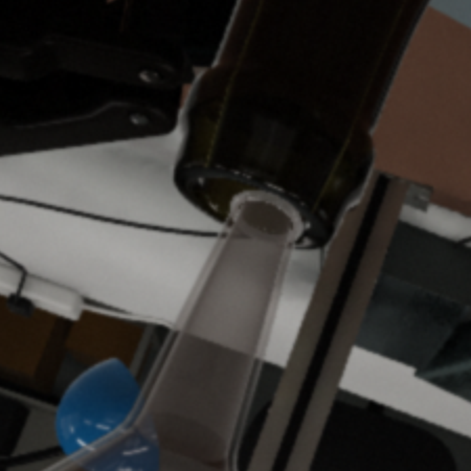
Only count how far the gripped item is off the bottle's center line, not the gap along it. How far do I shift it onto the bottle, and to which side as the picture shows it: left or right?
2.5 mm to the left

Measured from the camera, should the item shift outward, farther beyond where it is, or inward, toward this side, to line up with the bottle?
Outward

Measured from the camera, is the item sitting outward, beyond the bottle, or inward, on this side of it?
Inward

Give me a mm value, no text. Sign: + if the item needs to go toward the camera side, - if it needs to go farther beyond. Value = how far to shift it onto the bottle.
-7.7

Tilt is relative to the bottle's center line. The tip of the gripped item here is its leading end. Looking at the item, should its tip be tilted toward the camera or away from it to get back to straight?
toward

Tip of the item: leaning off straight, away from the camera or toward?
Away

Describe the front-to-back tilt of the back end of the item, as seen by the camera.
Leaning toward the camera
